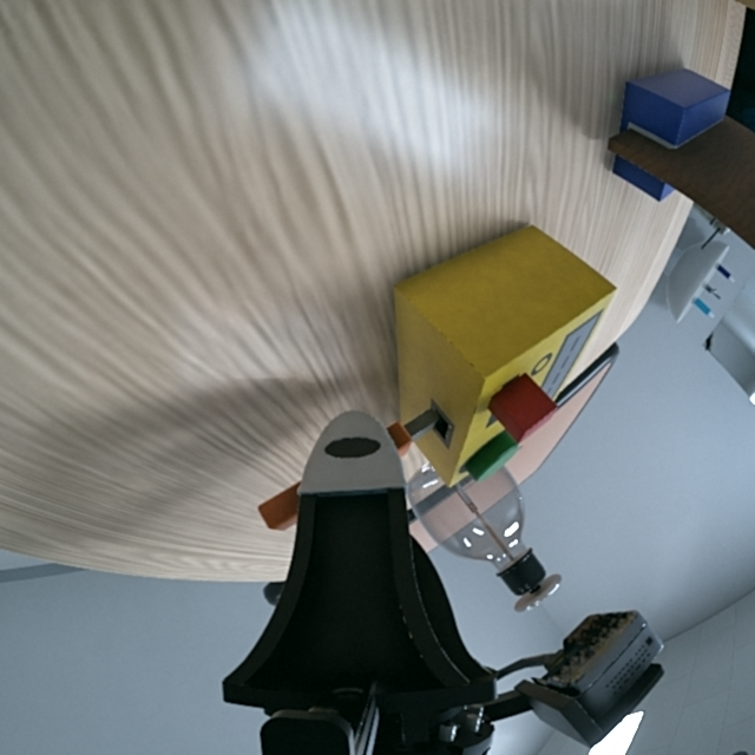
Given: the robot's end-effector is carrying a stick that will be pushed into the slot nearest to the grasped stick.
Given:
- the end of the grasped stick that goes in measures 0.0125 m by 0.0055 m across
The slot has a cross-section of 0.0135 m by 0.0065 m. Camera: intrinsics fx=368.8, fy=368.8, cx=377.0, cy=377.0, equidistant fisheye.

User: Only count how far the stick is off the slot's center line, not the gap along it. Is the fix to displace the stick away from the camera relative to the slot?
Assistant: Yes

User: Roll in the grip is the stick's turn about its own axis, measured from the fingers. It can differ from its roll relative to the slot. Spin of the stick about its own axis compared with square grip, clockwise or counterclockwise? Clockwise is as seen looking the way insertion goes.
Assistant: Clockwise

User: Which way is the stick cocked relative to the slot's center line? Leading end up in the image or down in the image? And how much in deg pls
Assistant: Up, 1°

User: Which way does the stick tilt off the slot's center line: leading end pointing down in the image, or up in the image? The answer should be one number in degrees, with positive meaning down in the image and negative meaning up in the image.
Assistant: -1

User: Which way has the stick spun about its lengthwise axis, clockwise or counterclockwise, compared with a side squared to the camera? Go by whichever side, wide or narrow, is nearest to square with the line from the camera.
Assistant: Counterclockwise

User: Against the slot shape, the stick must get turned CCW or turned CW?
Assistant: CCW

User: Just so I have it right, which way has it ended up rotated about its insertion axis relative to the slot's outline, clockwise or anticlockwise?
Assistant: Clockwise

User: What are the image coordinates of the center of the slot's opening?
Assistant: x=440, y=425

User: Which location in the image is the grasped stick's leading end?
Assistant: x=433, y=417

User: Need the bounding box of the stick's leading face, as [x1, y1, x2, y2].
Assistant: [426, 405, 441, 427]

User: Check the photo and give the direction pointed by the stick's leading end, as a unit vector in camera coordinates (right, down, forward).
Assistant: [0.83, -0.49, 0.26]

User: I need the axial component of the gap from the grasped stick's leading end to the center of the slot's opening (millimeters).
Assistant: 3.3 mm

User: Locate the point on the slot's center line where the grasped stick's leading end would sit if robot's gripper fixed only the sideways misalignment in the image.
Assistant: x=434, y=429

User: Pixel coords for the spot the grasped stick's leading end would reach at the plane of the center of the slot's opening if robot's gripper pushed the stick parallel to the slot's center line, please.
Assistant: x=440, y=412
